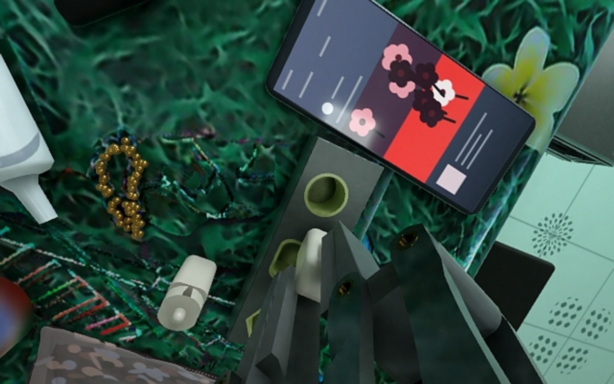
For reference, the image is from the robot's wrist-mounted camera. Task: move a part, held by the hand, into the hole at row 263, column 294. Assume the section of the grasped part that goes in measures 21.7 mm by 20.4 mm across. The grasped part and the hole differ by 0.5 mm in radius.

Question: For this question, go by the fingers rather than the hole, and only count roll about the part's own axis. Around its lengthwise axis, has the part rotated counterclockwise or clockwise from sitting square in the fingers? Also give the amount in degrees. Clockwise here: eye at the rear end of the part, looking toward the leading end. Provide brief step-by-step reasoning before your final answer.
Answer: Across its leading end, its midline runs from [302, 242] to [334, 255]
Square in the fingers, that would run from [306, 236] to [330, 260]
So it's rolled about 23° counterclockwise
So: counterclockwise, 23 degrees
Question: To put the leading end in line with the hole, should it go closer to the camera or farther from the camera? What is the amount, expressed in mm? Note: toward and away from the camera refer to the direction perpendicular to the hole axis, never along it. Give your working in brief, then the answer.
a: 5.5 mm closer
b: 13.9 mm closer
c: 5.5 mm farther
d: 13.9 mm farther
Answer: Leading end at [318, 248], hole at [294, 263]
Gap along the axis ≈ 3.3 mm
Pushed straight in, it lands at [317, 246]
Its miss has a component of 8.7 px closer to the camera
Scale that way ≈ 1.57 px/mm
Offset = 8.7 / 1.57 = 5.5 mm
So: c
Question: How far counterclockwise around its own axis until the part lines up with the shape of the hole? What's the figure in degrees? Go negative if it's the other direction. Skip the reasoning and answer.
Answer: -1
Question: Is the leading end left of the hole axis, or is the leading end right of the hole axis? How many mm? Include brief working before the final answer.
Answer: Leading end at [318, 248], hole at [294, 263]
Gap along the axis ≈ 3.3 mm
Pushed straight in, it lands at [317, 246]
Its miss has a component of 27.0 px right
Scale that way ≈ 1.74 px/mm
Offset = 27.0 / 1.74 = 15.5 mm
So: right, 15.5 mm
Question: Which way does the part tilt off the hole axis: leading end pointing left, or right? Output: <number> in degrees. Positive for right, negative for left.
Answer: 9
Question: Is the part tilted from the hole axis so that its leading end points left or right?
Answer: right
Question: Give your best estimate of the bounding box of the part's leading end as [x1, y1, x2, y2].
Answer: [298, 228, 339, 268]
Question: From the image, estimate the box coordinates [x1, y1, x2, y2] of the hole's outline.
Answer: [272, 242, 316, 282]
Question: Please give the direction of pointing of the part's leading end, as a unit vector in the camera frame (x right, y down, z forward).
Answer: [0.01, -0.25, 0.97]
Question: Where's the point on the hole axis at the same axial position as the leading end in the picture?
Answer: [295, 265]
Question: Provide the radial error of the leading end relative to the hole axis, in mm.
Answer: 16.5 mm
